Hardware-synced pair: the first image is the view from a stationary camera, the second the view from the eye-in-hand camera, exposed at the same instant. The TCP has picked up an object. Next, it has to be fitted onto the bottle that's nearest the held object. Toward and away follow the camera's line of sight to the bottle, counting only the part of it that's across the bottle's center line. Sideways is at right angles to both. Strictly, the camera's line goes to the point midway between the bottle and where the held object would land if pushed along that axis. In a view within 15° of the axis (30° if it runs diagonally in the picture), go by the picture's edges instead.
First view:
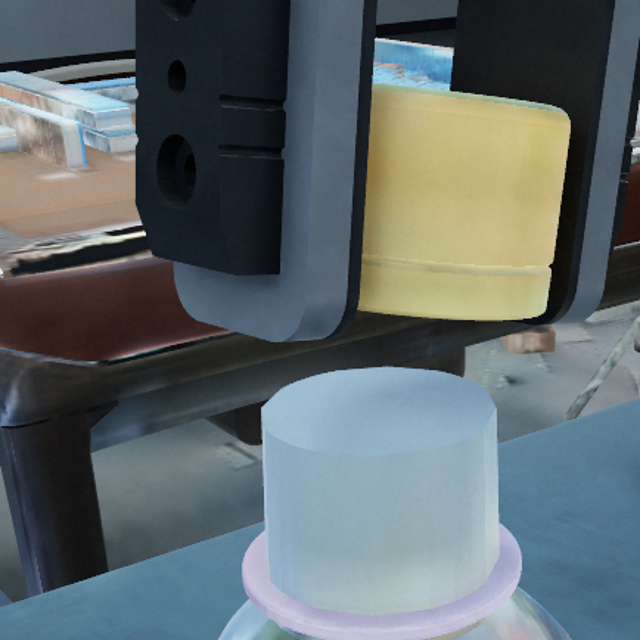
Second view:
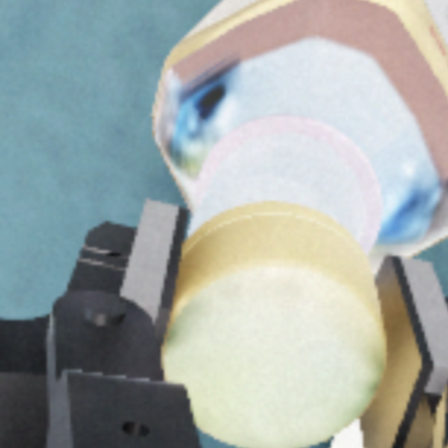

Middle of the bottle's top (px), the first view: (377, 407)
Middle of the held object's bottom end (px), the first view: (401, 295)
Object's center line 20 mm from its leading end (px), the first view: (419, 103)
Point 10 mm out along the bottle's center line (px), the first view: (374, 323)
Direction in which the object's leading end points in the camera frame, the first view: [-0.10, 0.94, 0.33]
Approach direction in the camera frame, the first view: [0.02, 0.87, 0.49]
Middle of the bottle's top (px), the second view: (266, 251)
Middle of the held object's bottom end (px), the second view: (270, 294)
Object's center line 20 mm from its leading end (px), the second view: (273, 359)
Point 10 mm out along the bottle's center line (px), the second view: (254, 276)
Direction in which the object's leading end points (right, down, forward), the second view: [0.02, -0.29, 0.96]
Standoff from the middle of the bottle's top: 12.5 mm
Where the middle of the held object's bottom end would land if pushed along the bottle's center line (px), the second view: (285, 261)
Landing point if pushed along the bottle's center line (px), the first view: (404, 401)
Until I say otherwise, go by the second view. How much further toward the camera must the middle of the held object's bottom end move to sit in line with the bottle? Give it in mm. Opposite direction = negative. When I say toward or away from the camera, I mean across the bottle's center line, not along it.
+0.3
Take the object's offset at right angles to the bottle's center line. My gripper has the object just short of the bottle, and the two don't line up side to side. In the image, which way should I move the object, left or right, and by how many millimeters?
Left, 3.5 mm
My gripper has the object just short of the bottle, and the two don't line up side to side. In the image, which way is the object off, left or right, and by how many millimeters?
Right, 3.5 mm
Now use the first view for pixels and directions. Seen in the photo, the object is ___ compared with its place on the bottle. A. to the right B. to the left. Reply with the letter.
A
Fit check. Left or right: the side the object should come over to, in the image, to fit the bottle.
Left
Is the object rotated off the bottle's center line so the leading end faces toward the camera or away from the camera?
Toward
